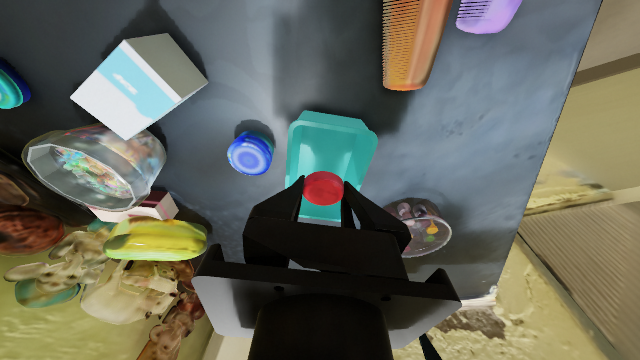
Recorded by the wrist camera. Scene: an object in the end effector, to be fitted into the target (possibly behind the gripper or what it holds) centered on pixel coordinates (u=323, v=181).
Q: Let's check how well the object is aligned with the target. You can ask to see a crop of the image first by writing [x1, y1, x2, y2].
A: [270, 80, 440, 250]
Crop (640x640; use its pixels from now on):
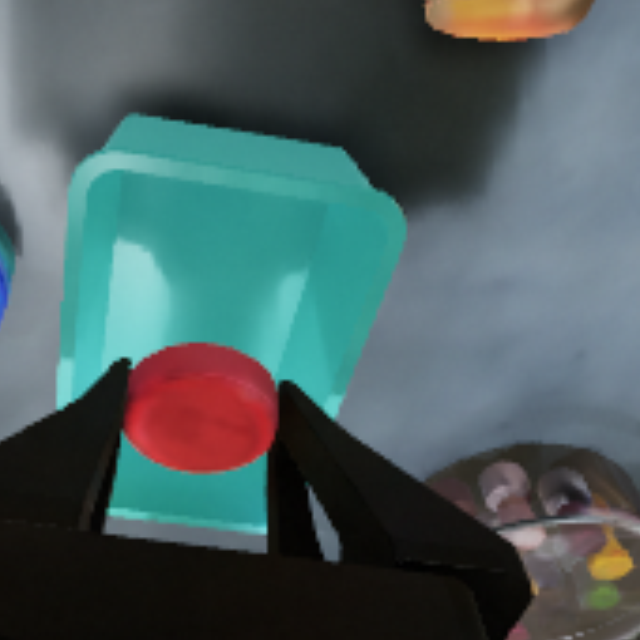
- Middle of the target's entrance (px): (202, 382)
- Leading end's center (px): (200, 395)
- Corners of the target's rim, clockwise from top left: (88, 163), (398, 213), (278, 528), (63, 501)
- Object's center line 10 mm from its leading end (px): (199, 429)
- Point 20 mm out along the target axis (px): (200, 442)
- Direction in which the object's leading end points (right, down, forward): [0.06, -0.73, 0.68]
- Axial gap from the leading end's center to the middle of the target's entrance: 5.5 mm
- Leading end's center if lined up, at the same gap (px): (201, 397)
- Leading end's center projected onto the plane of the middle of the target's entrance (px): (201, 380)
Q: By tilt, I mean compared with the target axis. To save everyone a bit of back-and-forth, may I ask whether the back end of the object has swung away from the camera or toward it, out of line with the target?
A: Away
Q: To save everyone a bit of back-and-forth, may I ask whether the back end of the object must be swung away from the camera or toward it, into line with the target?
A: Toward
